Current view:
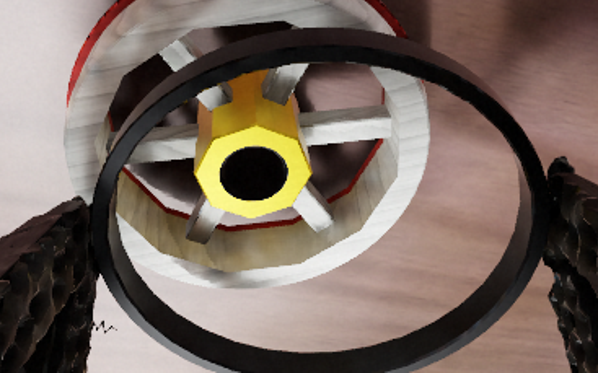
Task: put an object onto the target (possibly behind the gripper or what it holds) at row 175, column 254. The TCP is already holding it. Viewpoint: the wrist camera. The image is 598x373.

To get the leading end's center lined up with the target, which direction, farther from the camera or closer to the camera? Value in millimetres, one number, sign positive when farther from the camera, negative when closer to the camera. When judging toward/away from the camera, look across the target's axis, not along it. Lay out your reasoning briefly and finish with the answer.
Leading end at (317, 220), target at (254, 175)
Gap along the axis ≈ 6.6 mm
Pushed straight on, it lands at (312, 194)
Its miss has a component of 28.0 px farther from the camera
Scale that way ≈ 4.53 px/mm
Offset = 28.0 / 4.53 = 6.2 mm
=> -6.2
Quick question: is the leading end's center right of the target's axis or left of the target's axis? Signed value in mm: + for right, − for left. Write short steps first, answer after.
Leading end at (317, 220), target at (254, 175)
Gap along the axis ≈ 6.6 mm
Pushed straight on, it lands at (312, 194)
Its miss has a component of 54.7 px right
Scale that way ≈ 5.72 px/mm
Offset = 54.7 / 5.72 = 9.6 mm
=> 9.6
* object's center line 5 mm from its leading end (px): (319, 243)
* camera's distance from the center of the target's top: 10.4 cm
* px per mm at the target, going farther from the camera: 4.7
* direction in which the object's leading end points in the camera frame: [-0.01, -0.46, 0.89]
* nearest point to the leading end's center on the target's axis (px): (256, 200)
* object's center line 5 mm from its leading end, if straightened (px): (322, 242)
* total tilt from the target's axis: 5°
